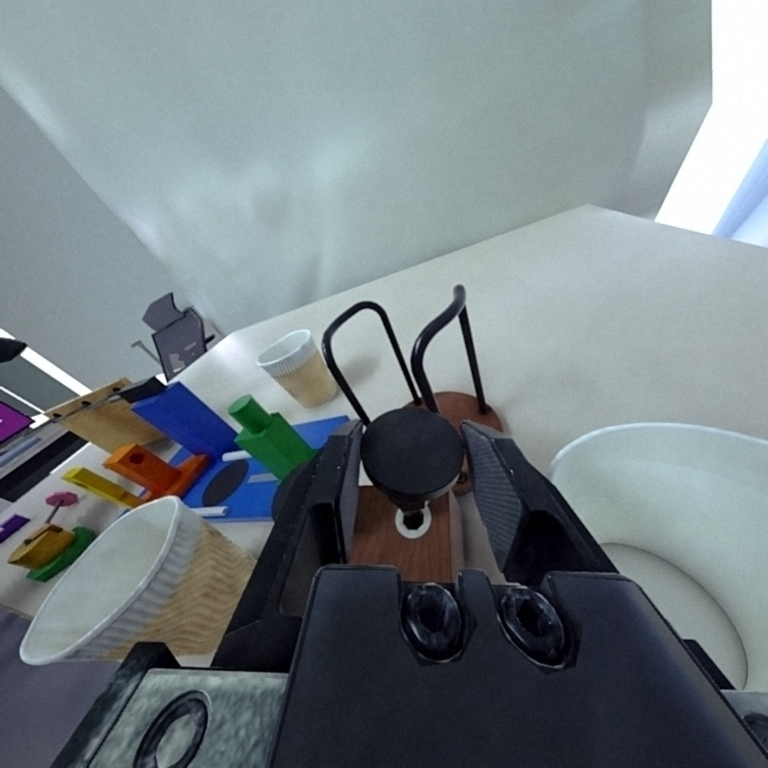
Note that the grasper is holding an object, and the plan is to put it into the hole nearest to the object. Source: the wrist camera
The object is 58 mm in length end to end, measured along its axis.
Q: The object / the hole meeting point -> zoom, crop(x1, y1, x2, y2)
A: crop(350, 450, 450, 550)
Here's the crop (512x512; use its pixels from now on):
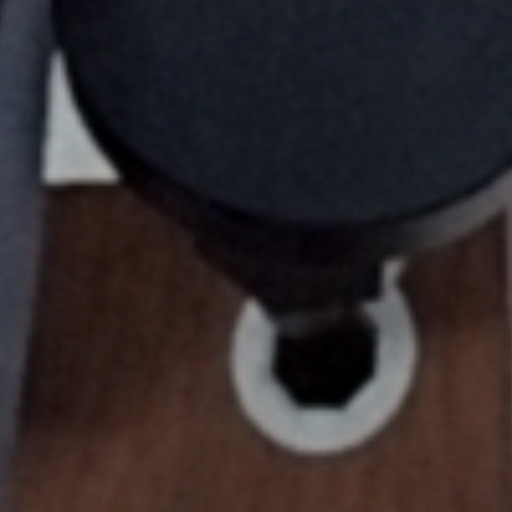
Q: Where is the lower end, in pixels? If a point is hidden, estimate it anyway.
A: (297, 301)
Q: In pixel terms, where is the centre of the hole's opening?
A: (322, 346)
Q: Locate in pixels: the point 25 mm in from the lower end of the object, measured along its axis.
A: (303, 183)
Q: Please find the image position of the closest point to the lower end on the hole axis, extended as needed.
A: (302, 318)
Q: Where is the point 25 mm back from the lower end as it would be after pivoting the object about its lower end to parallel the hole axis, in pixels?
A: (214, 182)
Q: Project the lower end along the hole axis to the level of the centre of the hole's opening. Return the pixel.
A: (317, 330)
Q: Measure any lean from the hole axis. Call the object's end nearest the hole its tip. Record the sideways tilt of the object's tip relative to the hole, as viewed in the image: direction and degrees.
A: Left, 19°
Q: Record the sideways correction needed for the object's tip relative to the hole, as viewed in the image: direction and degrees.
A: Right, 19°
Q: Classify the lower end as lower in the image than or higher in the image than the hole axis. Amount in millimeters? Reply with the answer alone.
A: 1.8 mm higher
